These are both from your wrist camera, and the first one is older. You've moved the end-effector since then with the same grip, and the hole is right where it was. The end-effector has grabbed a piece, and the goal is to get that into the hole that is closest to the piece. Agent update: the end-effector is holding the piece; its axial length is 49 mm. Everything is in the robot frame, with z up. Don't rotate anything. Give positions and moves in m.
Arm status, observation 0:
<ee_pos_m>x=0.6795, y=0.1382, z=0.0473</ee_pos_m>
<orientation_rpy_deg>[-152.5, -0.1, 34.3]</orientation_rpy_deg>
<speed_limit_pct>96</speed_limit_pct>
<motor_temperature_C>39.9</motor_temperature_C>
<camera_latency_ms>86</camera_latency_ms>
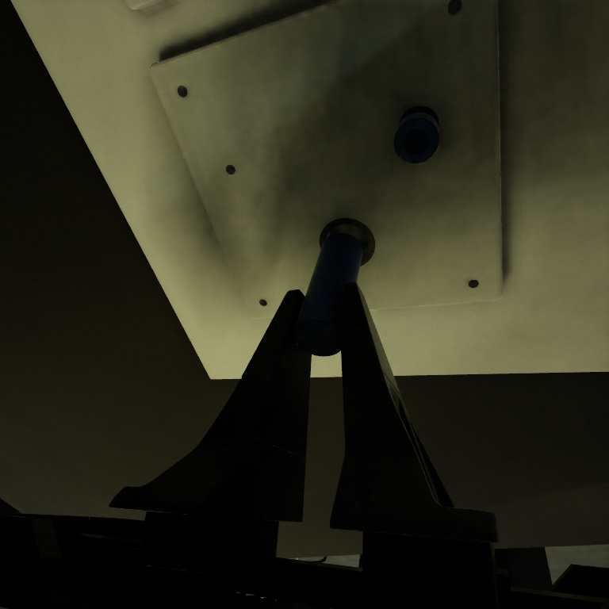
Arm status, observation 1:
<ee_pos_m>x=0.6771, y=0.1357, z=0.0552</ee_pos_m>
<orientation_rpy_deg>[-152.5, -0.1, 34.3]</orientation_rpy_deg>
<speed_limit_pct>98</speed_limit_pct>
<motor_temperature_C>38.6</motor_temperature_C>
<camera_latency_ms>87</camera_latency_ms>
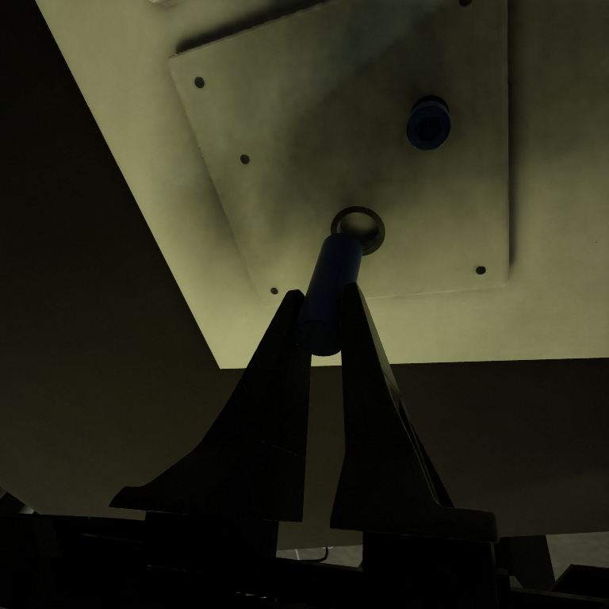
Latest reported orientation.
[-152.5, -0.1, 34.3]
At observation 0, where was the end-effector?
x=0.6795, y=0.1382, z=0.0473
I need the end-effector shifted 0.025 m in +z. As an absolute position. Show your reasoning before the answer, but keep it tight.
Now at x=0.6771, y=0.1357, z=0.0552
Move by x=0.0000, y=0.0000, z=0.0250
x: 0.6771 + 0.0000 = 0.6771
y: 0.1357 + 0.0000 = 0.1357
z: 0.0552 + 0.0250 = 0.0802
Answer: x=0.6771, y=0.1357, z=0.0802
